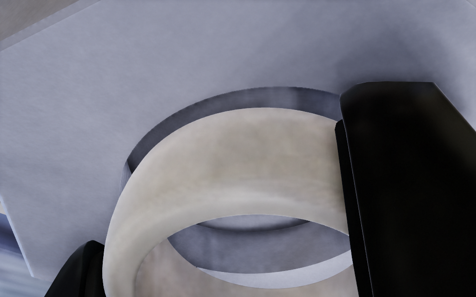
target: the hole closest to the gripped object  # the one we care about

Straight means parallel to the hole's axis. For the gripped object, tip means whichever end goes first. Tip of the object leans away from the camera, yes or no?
Yes
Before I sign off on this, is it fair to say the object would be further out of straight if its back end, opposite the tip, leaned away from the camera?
No
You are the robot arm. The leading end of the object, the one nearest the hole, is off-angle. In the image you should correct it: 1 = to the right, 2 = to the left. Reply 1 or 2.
2
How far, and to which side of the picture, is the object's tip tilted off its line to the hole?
6° to the right
